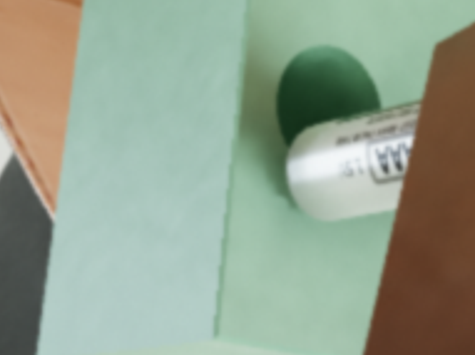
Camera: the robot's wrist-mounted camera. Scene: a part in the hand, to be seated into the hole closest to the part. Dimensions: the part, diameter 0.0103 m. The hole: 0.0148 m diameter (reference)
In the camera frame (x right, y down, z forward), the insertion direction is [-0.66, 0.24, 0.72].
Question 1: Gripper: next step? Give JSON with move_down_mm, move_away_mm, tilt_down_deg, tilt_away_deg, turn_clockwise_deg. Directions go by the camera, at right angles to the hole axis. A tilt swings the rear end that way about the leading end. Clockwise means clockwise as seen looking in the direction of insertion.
{"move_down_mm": -6.3, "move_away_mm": 4.2, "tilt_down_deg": 0, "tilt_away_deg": 0, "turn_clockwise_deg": 0}
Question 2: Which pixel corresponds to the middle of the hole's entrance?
(330, 111)
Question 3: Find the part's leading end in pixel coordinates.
(321, 173)
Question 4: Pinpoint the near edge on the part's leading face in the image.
(285, 182)
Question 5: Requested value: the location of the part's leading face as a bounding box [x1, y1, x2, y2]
[283, 125, 358, 221]
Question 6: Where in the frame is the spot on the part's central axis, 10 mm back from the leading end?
(382, 160)
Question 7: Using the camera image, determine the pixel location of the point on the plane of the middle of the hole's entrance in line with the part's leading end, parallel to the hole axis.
(314, 174)
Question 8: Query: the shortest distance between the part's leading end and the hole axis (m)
0.0075
